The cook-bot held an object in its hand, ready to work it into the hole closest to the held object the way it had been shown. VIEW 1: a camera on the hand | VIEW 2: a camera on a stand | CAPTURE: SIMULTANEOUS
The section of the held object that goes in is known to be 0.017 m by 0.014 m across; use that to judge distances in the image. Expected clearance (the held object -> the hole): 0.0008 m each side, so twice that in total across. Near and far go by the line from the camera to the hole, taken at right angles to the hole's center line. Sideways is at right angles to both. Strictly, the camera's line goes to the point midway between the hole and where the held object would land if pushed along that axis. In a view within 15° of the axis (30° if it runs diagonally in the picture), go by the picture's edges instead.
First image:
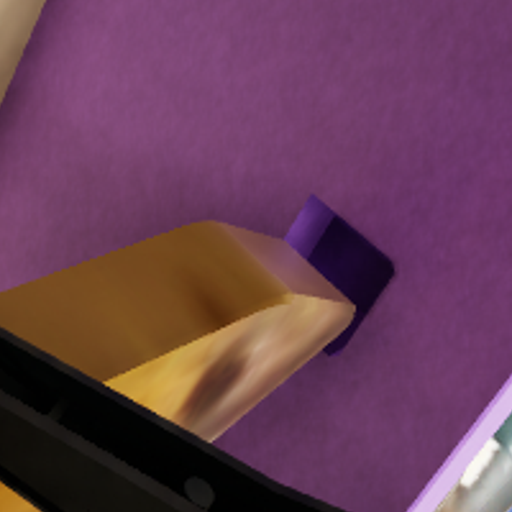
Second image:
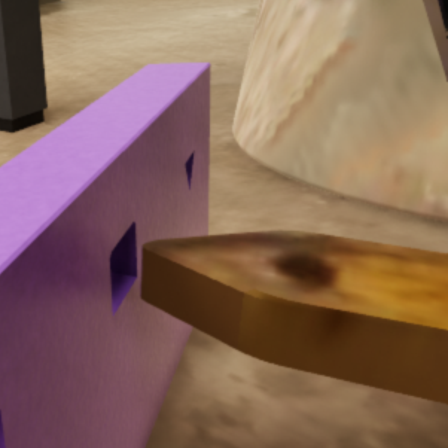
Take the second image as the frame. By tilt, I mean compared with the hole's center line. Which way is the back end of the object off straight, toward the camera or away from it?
Away from the camera, by 5.3°.

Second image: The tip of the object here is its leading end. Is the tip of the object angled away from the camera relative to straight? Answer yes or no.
no

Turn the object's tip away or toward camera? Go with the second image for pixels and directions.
away

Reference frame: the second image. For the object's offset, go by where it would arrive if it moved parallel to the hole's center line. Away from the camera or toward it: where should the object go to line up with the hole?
Away from it

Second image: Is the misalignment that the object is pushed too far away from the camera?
No

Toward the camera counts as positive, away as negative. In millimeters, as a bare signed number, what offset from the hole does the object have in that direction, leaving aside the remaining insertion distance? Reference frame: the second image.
2.6
